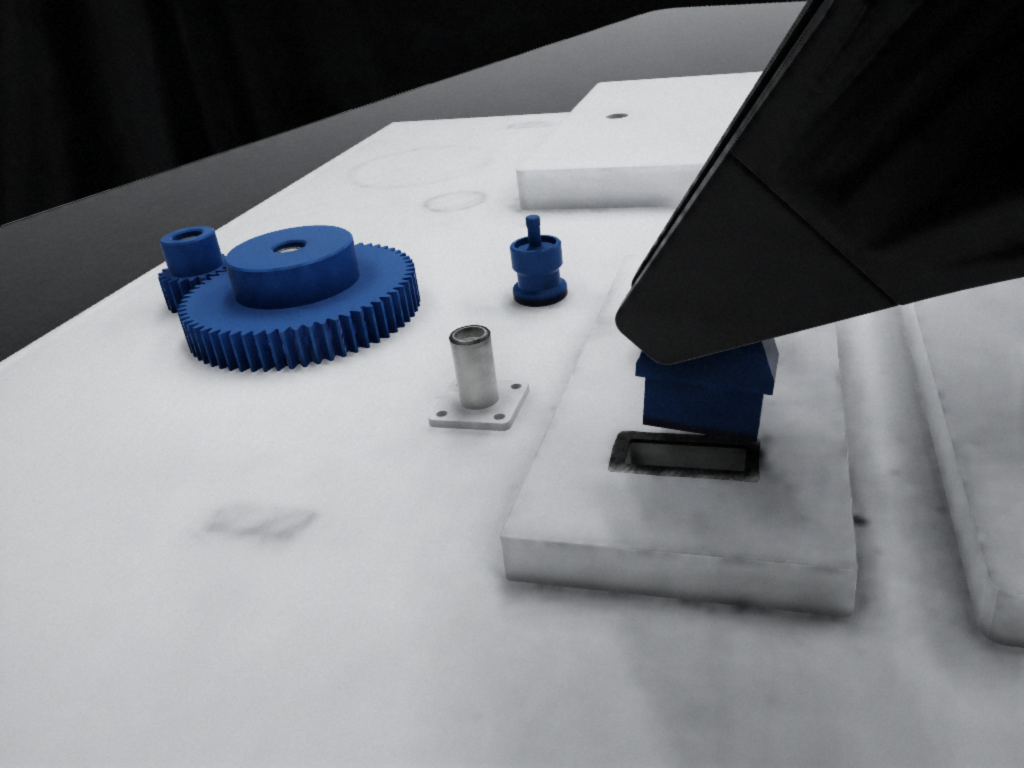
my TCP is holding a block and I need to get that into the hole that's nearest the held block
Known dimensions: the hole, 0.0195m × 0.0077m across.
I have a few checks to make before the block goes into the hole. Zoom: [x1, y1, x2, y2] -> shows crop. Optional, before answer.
[590, 240, 840, 490]
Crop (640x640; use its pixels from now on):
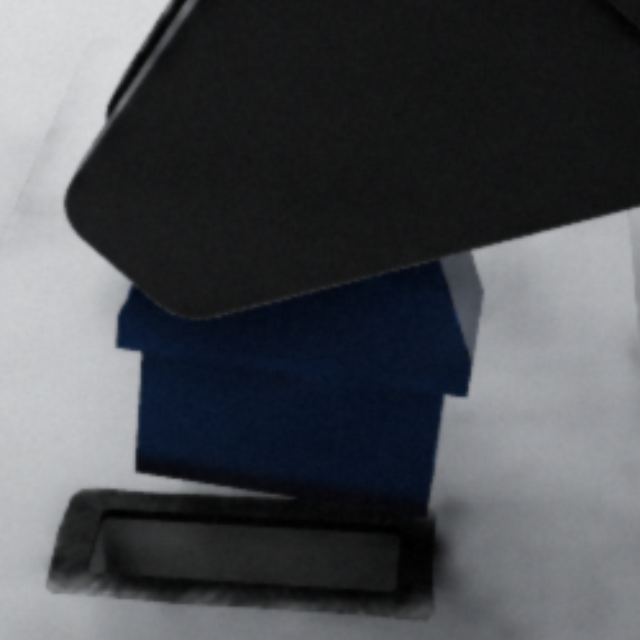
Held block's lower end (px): (285, 467)
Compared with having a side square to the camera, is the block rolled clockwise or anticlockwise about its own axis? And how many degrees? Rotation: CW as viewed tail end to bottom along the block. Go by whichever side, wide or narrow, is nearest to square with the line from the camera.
Clockwise, 5°
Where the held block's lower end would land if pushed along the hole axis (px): (285, 520)
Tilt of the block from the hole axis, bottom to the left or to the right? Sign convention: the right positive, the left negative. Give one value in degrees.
-5
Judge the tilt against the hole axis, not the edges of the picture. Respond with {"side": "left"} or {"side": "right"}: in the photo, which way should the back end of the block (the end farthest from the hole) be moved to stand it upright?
{"side": "left"}
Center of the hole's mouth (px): (243, 548)
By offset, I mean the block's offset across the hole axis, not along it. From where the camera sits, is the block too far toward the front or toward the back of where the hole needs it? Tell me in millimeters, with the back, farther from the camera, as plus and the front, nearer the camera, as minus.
+3.2 mm
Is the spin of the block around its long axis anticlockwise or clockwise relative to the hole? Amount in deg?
Clockwise, 3°
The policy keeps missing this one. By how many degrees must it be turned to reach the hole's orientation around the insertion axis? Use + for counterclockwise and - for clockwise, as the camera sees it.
3°
